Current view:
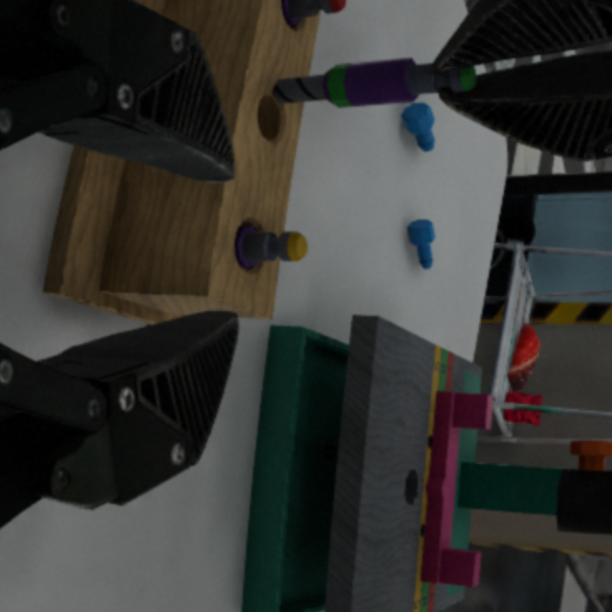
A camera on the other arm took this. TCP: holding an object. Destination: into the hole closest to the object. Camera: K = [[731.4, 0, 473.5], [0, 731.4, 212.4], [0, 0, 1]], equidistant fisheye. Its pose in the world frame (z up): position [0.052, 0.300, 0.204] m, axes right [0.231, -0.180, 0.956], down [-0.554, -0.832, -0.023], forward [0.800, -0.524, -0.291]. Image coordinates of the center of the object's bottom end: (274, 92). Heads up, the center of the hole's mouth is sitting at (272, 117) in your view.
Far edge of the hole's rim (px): (285, 115)
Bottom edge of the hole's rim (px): (274, 143)
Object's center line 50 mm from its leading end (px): (401, 80)
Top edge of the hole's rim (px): (269, 92)
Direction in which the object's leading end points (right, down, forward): [-0.96, 0.01, 0.28]
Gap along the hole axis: 2 mm
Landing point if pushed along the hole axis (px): (270, 92)

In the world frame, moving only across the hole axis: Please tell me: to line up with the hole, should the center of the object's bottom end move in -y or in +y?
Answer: -y

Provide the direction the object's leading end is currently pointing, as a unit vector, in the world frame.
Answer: [0.00, 0.01, -1.00]

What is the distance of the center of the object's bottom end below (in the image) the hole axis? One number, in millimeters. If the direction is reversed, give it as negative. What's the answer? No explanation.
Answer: -9

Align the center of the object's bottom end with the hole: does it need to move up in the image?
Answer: No

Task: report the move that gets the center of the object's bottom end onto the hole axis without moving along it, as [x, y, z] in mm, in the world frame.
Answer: [-4.1, -8.2, 0.0]

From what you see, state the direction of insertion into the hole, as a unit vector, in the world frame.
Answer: [0.00, 0.00, -1.00]
